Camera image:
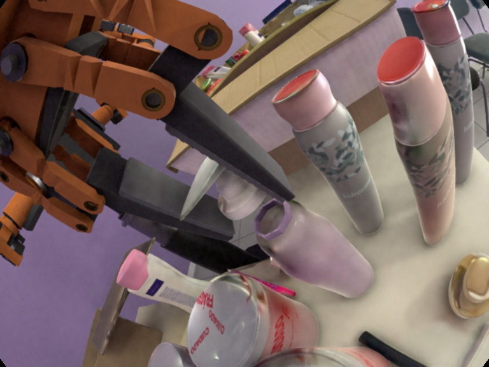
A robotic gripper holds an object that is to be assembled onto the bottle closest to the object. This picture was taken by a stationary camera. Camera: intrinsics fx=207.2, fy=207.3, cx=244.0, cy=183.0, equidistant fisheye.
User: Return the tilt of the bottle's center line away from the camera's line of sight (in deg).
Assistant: 51
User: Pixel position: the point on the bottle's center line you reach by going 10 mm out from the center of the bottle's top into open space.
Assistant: (258, 208)
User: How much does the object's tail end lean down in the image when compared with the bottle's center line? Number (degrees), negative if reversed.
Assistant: -3
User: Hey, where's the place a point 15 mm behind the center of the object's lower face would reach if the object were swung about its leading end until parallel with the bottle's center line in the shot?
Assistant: (226, 180)
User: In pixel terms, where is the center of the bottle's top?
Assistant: (269, 216)
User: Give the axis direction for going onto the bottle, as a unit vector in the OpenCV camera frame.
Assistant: [0.69, 0.55, 0.47]
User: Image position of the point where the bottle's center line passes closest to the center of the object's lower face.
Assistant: (244, 198)
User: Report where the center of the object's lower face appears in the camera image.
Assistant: (246, 196)
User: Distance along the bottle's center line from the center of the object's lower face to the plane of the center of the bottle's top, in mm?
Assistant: 21.2 mm
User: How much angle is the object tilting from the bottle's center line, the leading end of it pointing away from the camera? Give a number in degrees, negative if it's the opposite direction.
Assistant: 1
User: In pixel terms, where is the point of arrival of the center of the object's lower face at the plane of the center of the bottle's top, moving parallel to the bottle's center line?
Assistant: (271, 214)
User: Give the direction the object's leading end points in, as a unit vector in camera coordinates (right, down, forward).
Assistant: [0.65, 0.59, 0.48]
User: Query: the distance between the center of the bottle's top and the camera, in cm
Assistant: 12.3 cm
